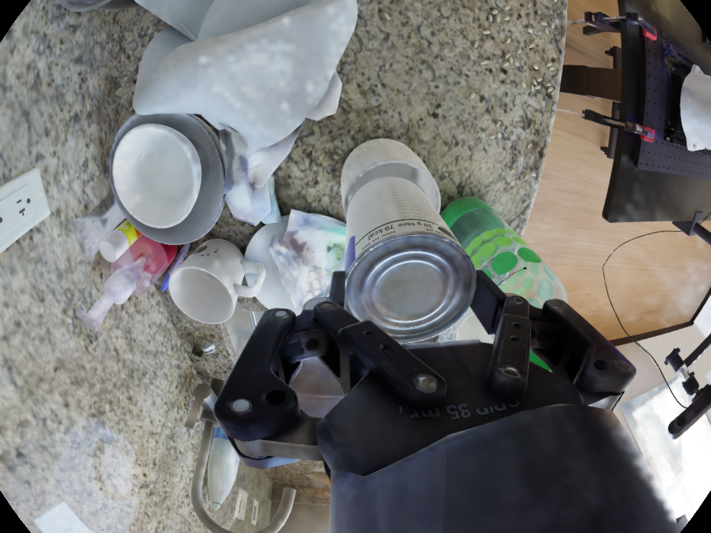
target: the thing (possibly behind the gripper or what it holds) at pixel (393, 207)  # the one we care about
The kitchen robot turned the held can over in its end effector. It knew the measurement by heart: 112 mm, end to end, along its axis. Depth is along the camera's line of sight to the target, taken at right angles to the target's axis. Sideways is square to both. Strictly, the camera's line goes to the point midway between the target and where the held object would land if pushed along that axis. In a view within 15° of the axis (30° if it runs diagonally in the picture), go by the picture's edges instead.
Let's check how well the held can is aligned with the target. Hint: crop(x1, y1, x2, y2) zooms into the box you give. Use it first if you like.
crop(240, 120, 490, 370)
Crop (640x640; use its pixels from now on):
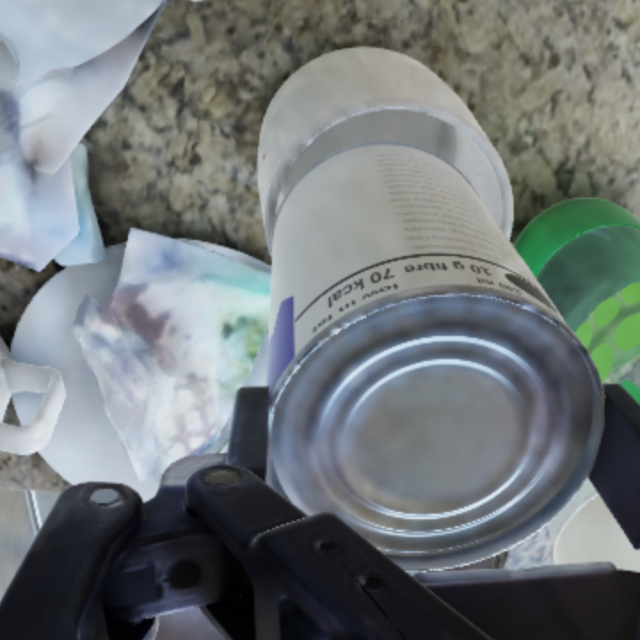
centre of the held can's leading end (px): (381, 247)
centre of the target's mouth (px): (392, 222)
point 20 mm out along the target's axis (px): (401, 246)
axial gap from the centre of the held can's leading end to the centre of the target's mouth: 8.3 mm
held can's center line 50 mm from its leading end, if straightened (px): (403, 319)
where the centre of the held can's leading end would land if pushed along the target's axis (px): (378, 237)

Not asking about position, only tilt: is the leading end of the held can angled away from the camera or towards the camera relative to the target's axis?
away

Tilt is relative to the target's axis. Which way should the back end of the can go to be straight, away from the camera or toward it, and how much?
Away from the camera, 2 degrees.

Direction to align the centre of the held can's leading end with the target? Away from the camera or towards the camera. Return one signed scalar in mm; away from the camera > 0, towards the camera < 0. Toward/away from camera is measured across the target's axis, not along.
-3.5

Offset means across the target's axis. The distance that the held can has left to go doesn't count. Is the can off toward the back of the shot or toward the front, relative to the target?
Toward the back

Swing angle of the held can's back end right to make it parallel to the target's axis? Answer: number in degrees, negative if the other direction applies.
0
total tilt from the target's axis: 2 degrees
